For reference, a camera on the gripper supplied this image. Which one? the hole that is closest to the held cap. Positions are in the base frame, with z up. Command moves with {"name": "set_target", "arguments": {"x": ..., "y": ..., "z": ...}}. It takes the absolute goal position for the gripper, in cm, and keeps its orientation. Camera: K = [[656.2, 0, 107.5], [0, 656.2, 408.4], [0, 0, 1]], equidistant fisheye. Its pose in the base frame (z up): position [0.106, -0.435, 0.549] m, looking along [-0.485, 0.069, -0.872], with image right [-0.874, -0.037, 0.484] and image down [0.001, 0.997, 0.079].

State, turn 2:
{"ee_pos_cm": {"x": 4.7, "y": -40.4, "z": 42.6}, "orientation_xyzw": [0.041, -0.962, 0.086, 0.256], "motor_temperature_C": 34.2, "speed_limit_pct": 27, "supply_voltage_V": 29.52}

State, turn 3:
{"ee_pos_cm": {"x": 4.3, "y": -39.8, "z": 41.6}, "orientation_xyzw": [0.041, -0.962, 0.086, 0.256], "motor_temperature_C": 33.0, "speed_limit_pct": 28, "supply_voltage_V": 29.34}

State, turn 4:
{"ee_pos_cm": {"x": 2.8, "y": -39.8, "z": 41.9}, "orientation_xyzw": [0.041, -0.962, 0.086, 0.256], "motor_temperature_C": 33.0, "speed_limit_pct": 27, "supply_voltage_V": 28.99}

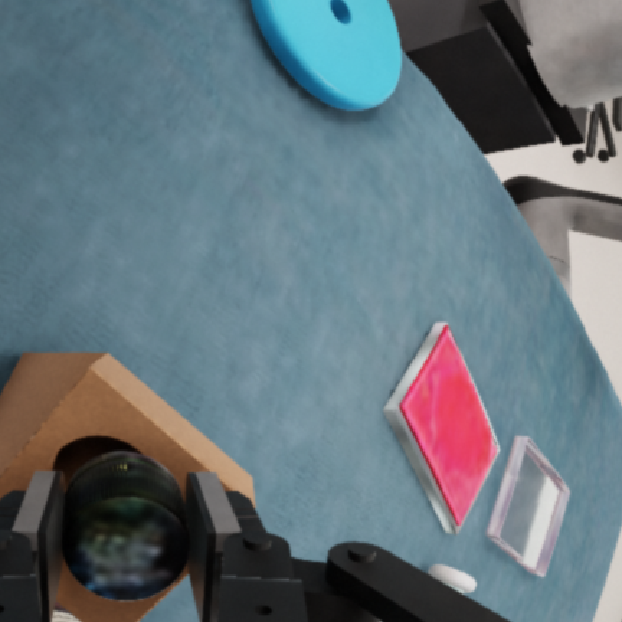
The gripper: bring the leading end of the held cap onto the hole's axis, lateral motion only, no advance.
{"name": "set_target", "arguments": {"x": 3.3, "y": -39.6, "z": 41.4}}
